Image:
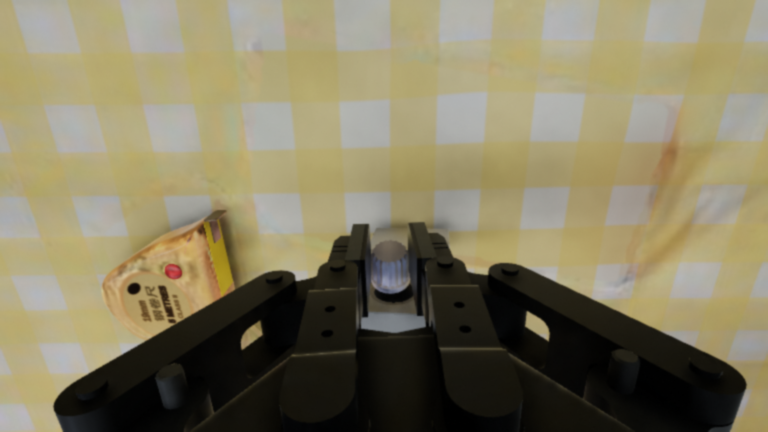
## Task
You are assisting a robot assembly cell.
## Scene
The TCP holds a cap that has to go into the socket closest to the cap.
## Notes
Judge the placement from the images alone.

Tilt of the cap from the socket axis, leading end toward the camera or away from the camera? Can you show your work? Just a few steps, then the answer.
Leading end at [390, 278]
10 mm back along its center line: [390, 262]
If it were straight, that would be at [389, 257]
The difference has a component of 3.1 px toward the camera
At about 1.05 px/mm, that's 3.1 / 1.05 = 3.0 mm
Its back end leans asin(3.0 / 10) = 17° that way, so its leading end points away from the camera
Answer: Away
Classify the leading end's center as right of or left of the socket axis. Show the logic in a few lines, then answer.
Leading end at [390, 278], socket at [394, 291]
Gap along the axis ≈ 6.5 mm
Pushed straight in, it lands at [391, 291]
Its miss has a component of 3.4 px left
Scale that way ≈ 2.26 px/mm
Offset = 3.4 / 2.26 = 1.5 mm
Answer: Left
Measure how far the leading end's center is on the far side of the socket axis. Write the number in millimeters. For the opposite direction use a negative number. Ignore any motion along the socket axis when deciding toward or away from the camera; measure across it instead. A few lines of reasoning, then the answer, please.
Leading end at [390, 278], socket at [394, 291]
Gap along the axis ≈ 6.5 mm
Pushed straight in, it lands at [391, 291]
Its miss has a component of 0.2 px toward the camera
Scale that way ≈ 1.18 px/mm
Offset = 0.2 / 1.18 = 0.2 mm
Answer: -0.2
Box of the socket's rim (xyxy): [374, 281, 414, 302]
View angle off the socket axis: 59 degrees
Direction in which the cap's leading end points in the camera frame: [0.03, 0.80, 0.60]
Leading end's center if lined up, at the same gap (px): [394, 278]
